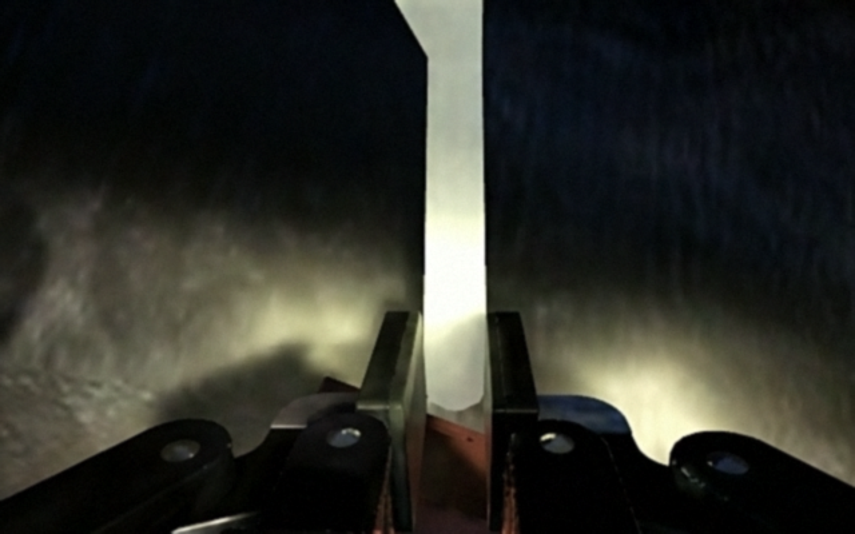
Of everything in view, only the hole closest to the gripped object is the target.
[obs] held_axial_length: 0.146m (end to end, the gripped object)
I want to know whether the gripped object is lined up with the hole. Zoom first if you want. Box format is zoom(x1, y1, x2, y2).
zoom(320, 160, 610, 450)
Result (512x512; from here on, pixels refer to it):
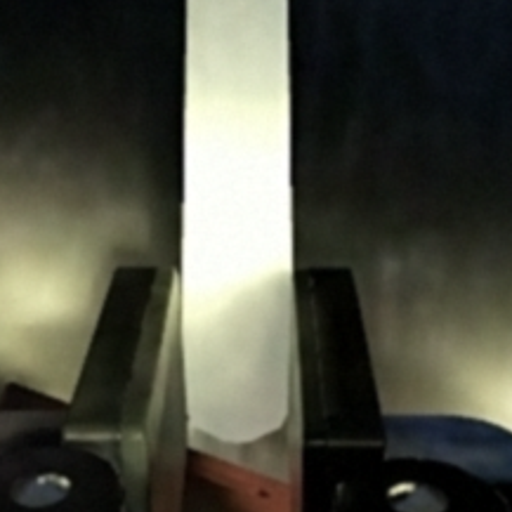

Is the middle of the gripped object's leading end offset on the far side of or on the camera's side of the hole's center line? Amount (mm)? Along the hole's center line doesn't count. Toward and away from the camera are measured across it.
0 mm

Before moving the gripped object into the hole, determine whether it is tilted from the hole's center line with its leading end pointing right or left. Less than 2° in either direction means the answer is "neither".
Right

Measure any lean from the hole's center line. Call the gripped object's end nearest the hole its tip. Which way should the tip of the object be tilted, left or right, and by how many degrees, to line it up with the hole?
Left, 22.5 degrees

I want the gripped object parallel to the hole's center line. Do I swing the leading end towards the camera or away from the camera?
Towards

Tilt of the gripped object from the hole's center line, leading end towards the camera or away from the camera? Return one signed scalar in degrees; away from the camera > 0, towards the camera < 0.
+8.2

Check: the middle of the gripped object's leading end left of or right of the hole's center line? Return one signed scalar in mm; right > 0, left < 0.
0

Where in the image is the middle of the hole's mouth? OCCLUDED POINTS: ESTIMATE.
(217, 477)

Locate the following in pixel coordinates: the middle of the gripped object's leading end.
(239, 439)

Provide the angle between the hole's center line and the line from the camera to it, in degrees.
60.4°

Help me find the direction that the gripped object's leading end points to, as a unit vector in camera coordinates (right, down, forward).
[0.04, 0.94, 0.33]

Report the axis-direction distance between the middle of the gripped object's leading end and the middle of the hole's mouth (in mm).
6 mm

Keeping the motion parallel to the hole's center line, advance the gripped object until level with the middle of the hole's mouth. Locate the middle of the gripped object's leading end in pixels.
(220, 479)

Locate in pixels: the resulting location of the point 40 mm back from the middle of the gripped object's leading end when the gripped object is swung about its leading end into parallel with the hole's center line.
(383, 128)

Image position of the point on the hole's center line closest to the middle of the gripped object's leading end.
(235, 437)
